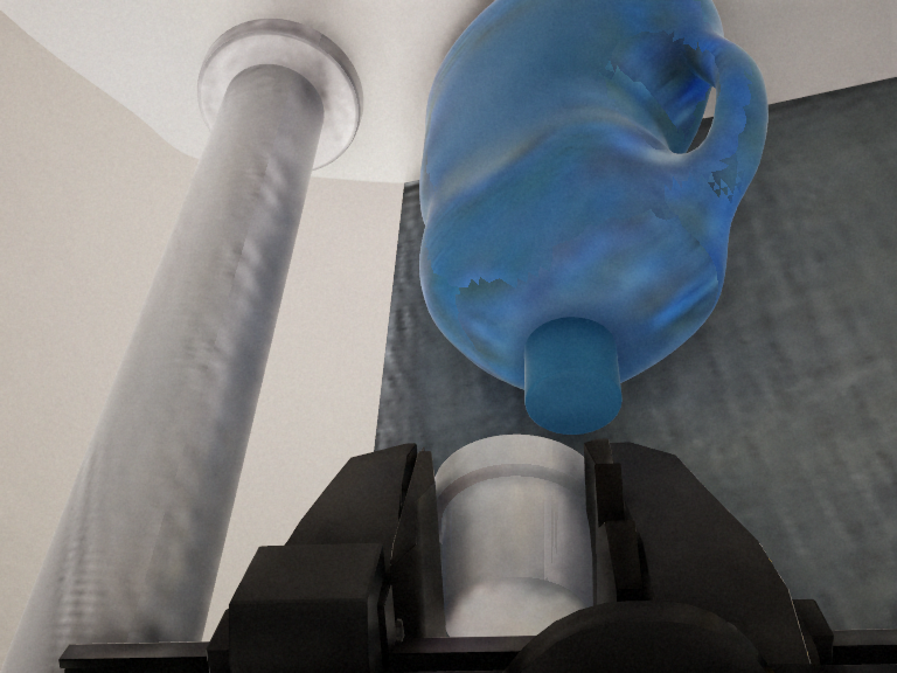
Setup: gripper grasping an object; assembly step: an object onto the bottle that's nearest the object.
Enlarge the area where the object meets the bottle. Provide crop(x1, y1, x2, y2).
crop(310, 230, 750, 670)
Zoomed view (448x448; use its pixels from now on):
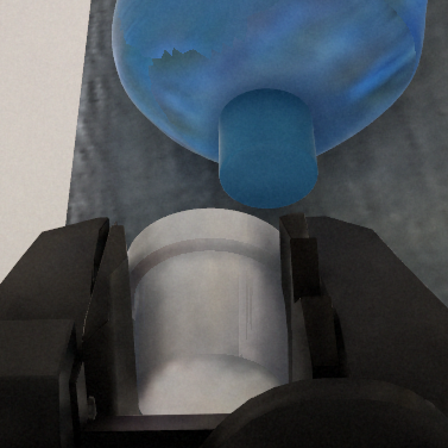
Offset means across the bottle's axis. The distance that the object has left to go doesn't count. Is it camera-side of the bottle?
No.
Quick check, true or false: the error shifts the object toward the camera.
False
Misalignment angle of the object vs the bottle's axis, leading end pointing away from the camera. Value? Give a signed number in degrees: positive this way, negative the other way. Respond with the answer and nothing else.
4
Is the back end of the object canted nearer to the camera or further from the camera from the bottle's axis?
Nearer
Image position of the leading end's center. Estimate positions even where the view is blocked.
[210, 267]
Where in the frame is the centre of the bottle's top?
[268, 177]
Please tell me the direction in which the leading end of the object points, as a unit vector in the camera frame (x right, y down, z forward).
[0.05, -0.63, 0.77]
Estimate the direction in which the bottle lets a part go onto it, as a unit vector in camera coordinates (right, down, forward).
[0.05, -0.69, 0.73]
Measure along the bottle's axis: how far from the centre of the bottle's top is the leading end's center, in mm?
15.5 mm
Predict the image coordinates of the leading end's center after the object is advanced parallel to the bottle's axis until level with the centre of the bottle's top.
[210, 189]
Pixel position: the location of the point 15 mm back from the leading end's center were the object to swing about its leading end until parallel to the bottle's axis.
[210, 354]
